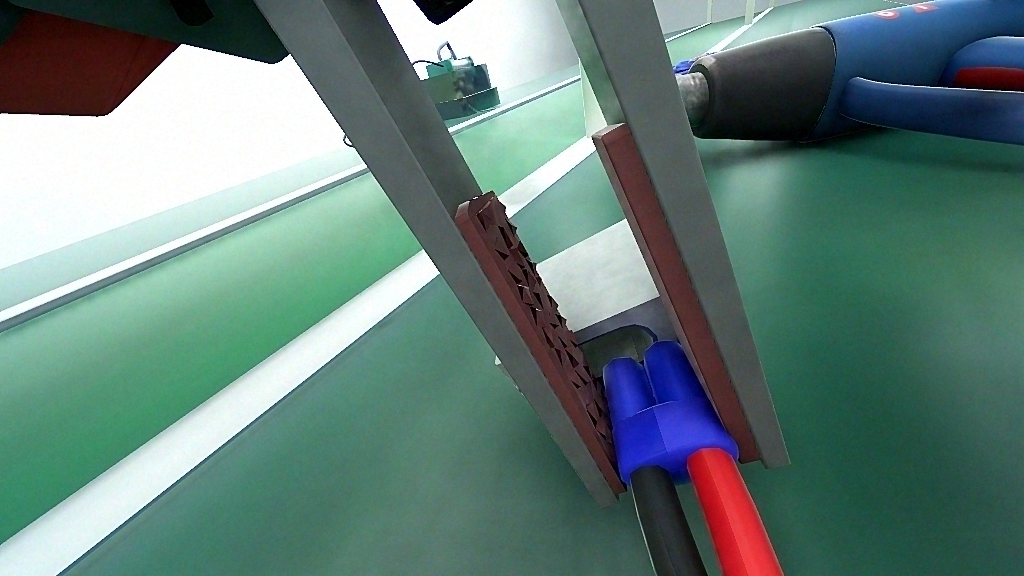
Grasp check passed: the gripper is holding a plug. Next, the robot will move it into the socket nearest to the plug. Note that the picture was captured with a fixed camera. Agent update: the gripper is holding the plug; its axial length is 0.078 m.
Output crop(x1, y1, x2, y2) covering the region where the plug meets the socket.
crop(470, 216, 830, 576)
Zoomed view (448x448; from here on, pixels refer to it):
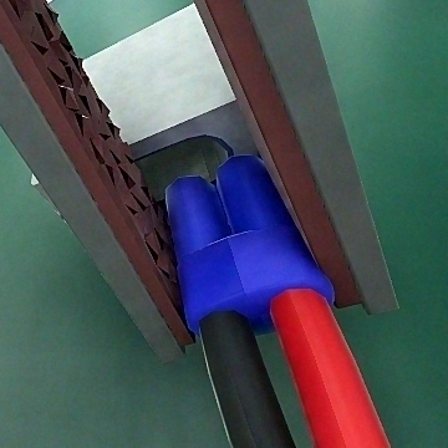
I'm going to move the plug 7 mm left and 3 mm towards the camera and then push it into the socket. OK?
Not yet. Swing the plug's rear end 3° away from the camera, pivoting on its leading end. Then make that move, and guide it straight in.
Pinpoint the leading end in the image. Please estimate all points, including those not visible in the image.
[214, 182]
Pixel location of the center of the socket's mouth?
[171, 172]
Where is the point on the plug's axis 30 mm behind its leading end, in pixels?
[274, 361]
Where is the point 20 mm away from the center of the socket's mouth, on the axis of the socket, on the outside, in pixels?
[192, 275]
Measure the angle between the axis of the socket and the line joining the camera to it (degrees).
44°
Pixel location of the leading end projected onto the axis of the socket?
[172, 178]
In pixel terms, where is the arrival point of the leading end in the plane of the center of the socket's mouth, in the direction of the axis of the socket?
[213, 177]
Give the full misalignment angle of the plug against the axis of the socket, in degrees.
3°
